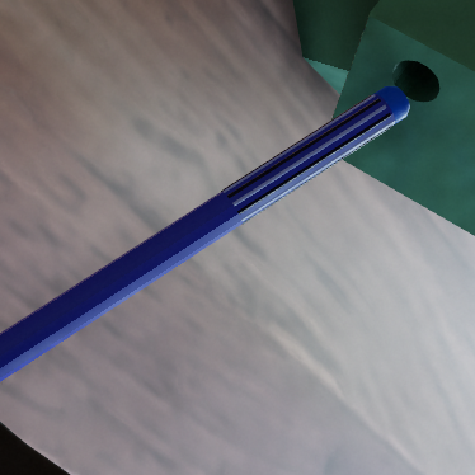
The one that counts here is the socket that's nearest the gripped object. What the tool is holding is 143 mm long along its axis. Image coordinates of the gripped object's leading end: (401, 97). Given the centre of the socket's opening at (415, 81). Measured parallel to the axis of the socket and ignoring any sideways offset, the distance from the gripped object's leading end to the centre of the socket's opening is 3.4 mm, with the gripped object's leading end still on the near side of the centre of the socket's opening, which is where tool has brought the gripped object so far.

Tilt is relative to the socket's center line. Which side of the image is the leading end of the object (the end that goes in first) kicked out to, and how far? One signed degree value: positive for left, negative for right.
-21°
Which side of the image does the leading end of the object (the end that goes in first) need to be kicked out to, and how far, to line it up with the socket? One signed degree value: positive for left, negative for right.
21°
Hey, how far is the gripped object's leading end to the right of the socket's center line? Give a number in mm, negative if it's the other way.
0
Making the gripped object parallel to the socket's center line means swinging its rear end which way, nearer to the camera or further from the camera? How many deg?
Nearer, 22 degrees
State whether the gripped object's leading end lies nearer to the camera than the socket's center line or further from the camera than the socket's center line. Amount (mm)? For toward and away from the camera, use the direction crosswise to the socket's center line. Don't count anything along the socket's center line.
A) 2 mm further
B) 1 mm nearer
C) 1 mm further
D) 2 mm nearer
A
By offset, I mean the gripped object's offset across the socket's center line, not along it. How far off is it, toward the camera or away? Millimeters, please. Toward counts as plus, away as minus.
-2 mm
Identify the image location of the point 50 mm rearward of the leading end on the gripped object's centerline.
(167, 249)
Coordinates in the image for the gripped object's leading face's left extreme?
(390, 82)
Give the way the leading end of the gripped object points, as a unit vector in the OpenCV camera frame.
[0.83, -0.49, 0.26]
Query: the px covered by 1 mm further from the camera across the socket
3.9
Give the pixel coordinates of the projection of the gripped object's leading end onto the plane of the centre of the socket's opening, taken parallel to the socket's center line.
(409, 87)
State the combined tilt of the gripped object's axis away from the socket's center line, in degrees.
30 degrees
